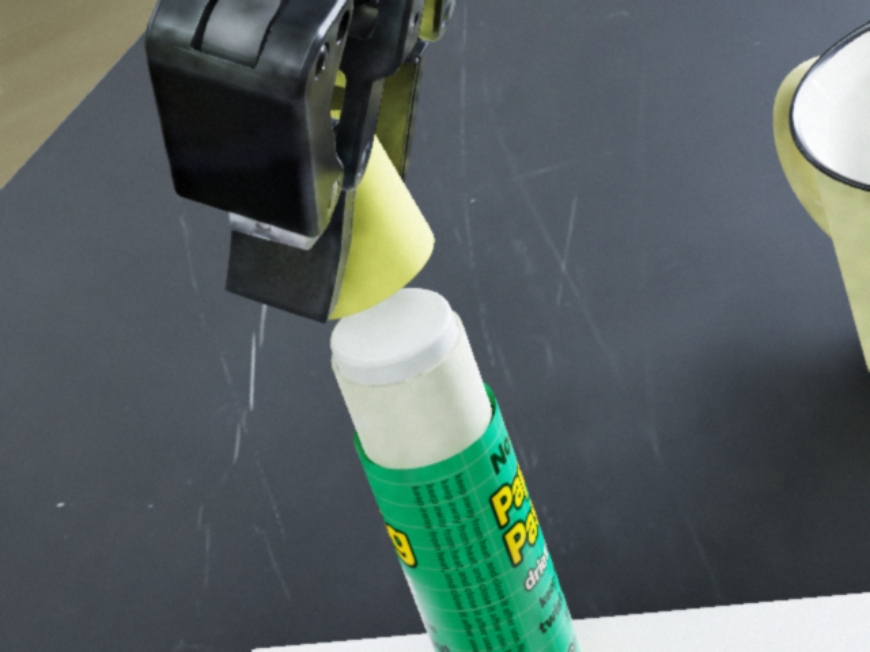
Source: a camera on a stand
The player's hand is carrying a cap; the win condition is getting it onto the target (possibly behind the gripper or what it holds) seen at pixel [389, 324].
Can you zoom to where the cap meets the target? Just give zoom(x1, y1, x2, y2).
zoom(260, 180, 500, 420)
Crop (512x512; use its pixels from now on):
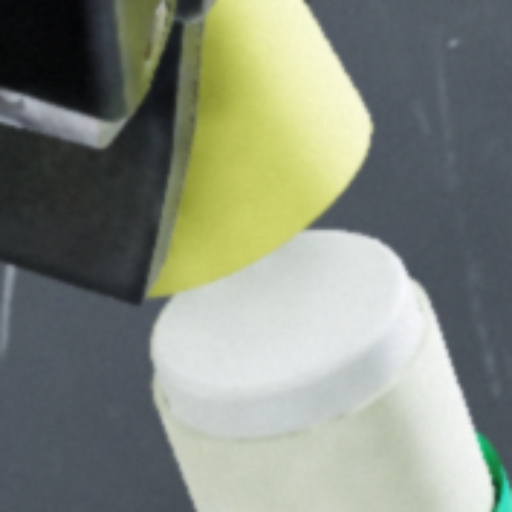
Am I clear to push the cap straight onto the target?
No. Swing the cap's back end 9° right and 4° towards the camera, pivoting on its bottom. Move the cap 10.6 mm towards the camera. Then push it straight on.
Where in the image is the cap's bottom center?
(225, 192)
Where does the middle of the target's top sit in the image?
(276, 308)
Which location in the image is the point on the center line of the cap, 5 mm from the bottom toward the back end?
(201, 150)
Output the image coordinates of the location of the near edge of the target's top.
(302, 379)
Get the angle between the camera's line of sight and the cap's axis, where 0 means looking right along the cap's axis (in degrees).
63°
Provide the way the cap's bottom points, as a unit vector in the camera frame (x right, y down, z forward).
[0.44, 0.76, 0.48]
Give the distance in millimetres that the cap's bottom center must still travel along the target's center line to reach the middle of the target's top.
7.0 mm
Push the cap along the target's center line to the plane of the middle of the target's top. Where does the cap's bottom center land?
(247, 252)
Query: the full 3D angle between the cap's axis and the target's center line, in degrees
10°
